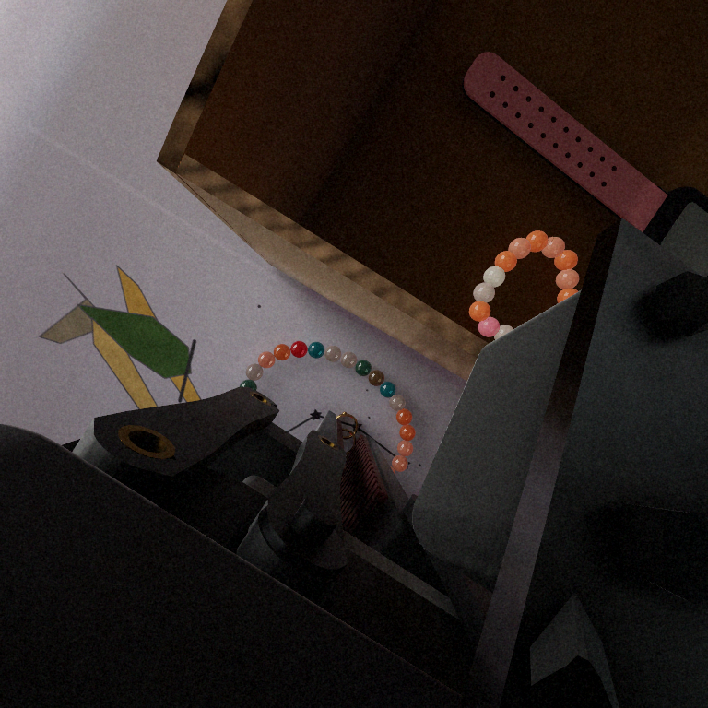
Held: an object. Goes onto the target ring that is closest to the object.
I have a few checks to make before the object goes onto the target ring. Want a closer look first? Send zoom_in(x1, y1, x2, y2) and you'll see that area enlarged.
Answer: zoom_in(300, 380, 400, 480)
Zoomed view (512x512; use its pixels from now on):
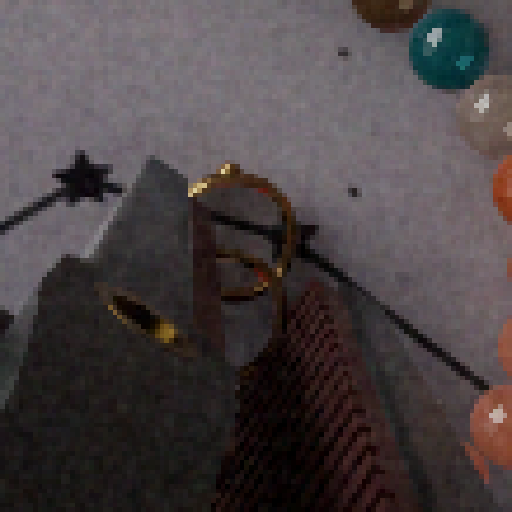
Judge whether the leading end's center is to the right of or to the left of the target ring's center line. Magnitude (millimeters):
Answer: 2.1 mm left
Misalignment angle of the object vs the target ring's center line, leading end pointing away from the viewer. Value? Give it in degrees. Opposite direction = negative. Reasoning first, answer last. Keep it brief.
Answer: Leading end at [223, 314]
10 mm back along its center line: [229, 339]
If it were straight, that would be at [229, 354]
The difference has a component of 14.0 px toward the viewer
At about 11.3 px/mm, that's 14.0 / 11.3 = 1.2 mm
Its rear end leans asin(1.2 / 10) = 7° that way, so its leading end points away from the viewer
=> 7
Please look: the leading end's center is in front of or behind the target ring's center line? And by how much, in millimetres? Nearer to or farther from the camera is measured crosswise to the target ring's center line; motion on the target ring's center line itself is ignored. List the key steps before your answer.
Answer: Leading end at [223, 314], target ring at [232, 235]
Gap along the axis ≈ 5.2 mm
Pushed straight on, it lands at [220, 295]
Its miss has a component of 56.8 px away from the viewer
Scale that way ≈ 10.33 px/mm
Offset = 56.8 / 10.33 = 5.5 mm
=> 5.5 mm behind
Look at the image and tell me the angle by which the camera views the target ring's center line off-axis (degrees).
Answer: 17
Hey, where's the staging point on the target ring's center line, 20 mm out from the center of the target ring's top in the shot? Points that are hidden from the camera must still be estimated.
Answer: [246, 307]
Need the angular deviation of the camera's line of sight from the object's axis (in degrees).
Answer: 13
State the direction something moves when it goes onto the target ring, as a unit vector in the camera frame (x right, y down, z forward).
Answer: [-0.08, -0.09, 0.99]
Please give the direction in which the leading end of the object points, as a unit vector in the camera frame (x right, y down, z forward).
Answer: [-0.08, 0.04, 1.00]
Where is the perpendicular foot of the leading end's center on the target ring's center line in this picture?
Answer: [235, 252]
